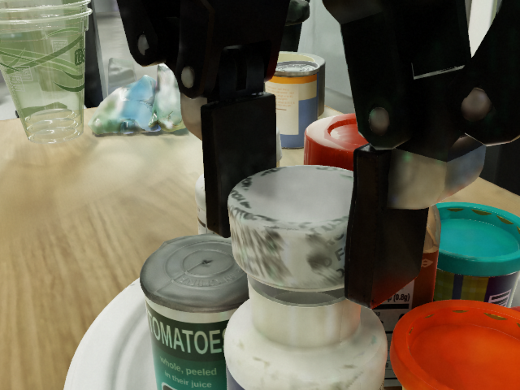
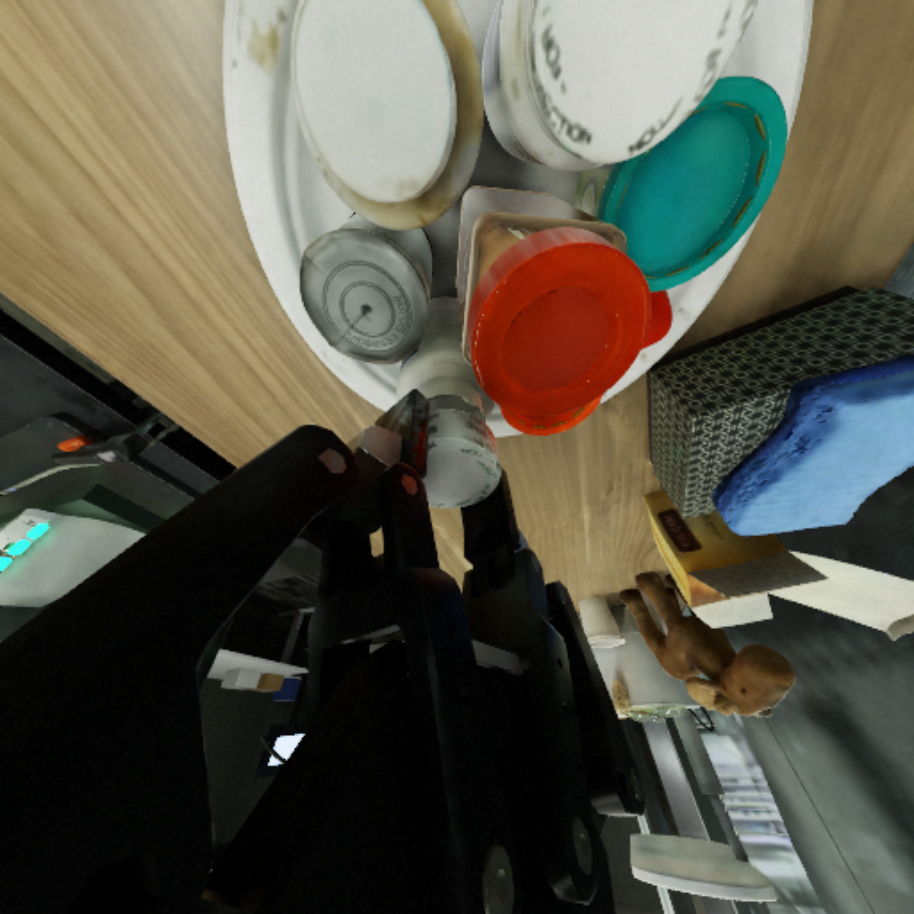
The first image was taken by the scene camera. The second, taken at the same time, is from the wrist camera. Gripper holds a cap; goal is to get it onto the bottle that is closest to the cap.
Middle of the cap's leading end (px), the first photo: (307, 252)
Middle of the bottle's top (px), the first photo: (305, 272)
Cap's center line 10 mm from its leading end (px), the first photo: (306, 218)
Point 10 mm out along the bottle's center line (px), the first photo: (305, 240)
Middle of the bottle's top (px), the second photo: (447, 426)
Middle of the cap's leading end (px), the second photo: (447, 444)
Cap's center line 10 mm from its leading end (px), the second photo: (447, 463)
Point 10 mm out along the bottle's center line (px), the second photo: (447, 443)
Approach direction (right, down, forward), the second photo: [-0.02, -0.72, 0.69]
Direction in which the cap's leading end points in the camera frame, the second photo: [-0.01, -0.74, 0.68]
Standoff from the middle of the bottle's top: 7.9 mm
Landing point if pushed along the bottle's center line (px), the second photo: (447, 431)
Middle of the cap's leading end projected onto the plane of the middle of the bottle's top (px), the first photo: (306, 278)
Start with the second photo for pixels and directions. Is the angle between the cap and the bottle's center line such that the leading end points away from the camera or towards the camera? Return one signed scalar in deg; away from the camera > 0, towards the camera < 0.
-1
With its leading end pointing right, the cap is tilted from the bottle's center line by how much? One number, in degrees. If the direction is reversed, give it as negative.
1
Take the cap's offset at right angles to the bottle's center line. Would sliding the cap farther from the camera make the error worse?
Yes
